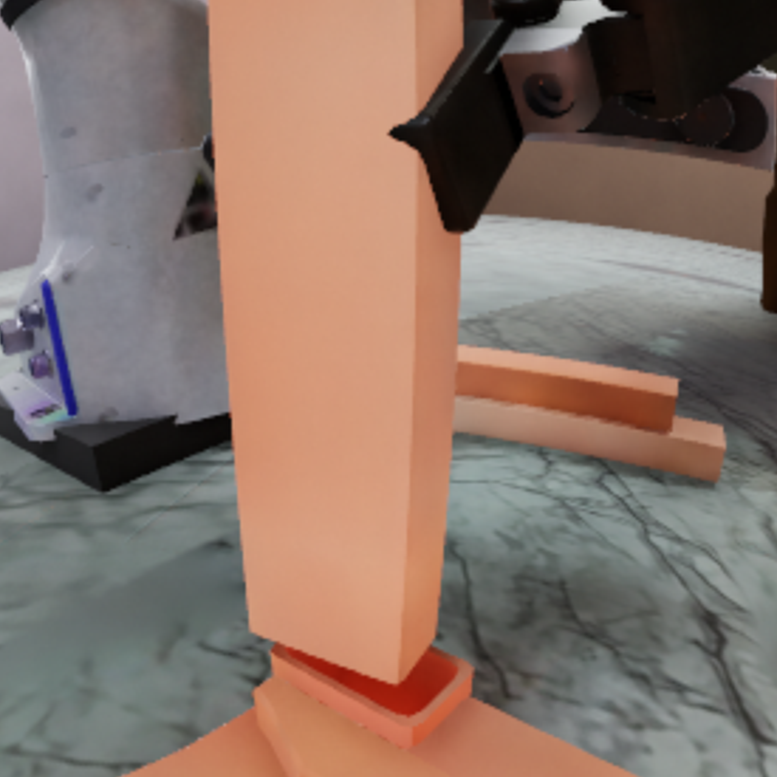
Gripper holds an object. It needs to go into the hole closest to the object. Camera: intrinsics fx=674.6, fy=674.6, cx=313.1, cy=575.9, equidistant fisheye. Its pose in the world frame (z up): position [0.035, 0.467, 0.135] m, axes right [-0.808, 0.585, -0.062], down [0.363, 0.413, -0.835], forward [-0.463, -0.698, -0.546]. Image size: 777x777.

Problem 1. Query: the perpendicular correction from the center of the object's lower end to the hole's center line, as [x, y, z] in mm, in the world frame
[-3.8, 4.4, 0.0]

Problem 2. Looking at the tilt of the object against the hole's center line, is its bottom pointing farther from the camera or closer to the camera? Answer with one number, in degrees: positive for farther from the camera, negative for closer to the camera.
0

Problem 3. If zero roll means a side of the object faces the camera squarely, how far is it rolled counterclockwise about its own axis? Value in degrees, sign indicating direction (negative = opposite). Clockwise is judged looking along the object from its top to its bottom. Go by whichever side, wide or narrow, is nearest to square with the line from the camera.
-29

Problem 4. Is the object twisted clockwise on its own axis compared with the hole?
no

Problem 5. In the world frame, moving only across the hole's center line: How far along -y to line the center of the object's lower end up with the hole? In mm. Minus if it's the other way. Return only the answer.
-4

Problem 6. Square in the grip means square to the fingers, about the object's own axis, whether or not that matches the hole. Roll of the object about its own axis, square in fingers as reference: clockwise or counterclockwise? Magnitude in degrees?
8° counterclockwise

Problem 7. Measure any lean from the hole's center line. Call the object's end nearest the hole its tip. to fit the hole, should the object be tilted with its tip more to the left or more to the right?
right

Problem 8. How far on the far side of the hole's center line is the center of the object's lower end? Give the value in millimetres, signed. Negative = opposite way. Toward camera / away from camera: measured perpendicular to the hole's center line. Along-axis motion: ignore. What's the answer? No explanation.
+1
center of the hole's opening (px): (369, 659)
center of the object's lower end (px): (342, 631)
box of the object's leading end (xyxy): [247, 586, 438, 686]
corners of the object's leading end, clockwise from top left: (247, 630), (296, 586), (438, 632), (398, 686)
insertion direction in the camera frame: [0.06, 0.84, 0.55]

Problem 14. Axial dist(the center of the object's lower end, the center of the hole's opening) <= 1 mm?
no
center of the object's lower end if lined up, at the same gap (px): (369, 634)
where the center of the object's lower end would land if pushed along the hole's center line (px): (343, 656)
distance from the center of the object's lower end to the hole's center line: 6 mm
